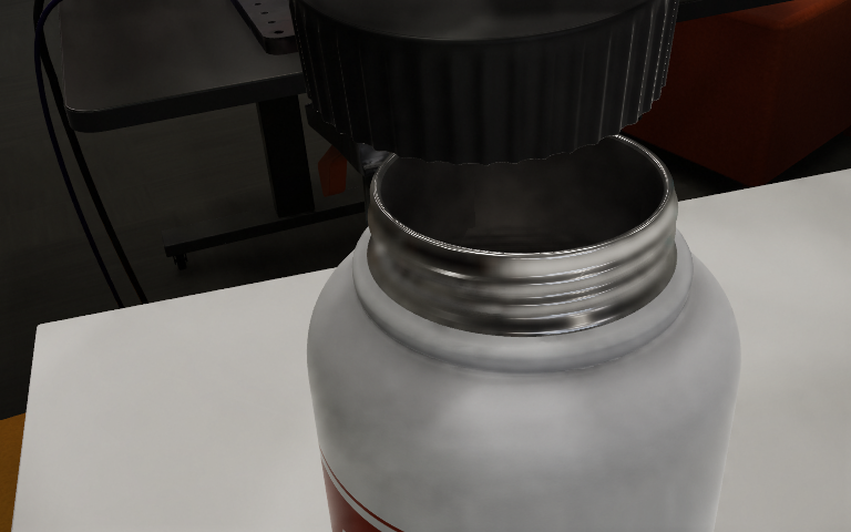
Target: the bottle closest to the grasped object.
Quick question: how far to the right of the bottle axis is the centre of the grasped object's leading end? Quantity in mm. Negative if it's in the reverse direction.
-6.8

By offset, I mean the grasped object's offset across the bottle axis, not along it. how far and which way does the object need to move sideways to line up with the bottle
6.8 mm right

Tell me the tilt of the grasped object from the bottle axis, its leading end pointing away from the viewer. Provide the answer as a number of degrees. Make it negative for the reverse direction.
7

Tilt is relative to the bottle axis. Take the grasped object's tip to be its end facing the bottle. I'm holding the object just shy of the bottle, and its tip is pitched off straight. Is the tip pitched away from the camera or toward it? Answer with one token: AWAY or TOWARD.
AWAY

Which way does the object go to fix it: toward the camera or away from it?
Toward the camera, 10.7 mm.

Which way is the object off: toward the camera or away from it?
Away from the camera, 10.7 mm.

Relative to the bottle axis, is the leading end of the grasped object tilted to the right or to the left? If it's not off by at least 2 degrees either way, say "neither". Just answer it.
neither

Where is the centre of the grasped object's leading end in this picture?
(483, 67)

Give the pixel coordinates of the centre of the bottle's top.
(519, 176)

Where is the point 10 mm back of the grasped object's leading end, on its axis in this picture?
(482, 18)

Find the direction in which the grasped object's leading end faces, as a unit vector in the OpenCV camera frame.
[0.06, 0.77, 0.64]

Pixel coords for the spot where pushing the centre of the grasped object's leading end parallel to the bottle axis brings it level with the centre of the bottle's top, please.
(485, 152)

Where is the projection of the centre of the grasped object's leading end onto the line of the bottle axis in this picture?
(520, 88)
